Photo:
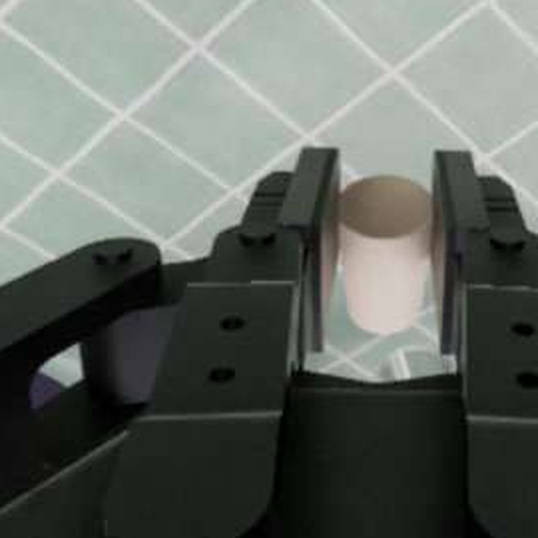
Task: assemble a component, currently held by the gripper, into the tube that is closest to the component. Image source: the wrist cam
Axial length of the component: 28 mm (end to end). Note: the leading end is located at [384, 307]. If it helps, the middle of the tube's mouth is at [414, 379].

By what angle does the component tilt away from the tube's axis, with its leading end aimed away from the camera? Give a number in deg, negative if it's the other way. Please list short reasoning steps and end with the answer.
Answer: Leading end at [384, 307]
20 mm back along its center line: [385, 235]
If it were straight, that would be at [364, 241]
The difference has a component of 1.3 px further from the camera
At about 3.66 px/mm, that's 1.3 / 3.66 = 0.4 mm
Its rear end leans asin(0.4 / 20) = 1° that way, so its leading end points nearer to the camera
=> -1
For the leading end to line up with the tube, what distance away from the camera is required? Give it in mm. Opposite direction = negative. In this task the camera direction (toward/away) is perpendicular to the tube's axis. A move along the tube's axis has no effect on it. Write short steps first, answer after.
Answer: Leading end at [384, 307], tube at [414, 379]
Gap along the axis ≈ 25.9 mm
Pushed straight in, it lands at [405, 379]
Its miss has a component of 2.5 px further from the camera
Scale that way ≈ 3.67 px/mm
Offset = 2.5 / 3.67 = 0.7 mm
=> -0.7
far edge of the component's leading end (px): [376, 280]
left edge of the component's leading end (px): [347, 312]
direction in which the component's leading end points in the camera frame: [-0.03, 0.79, 0.61]
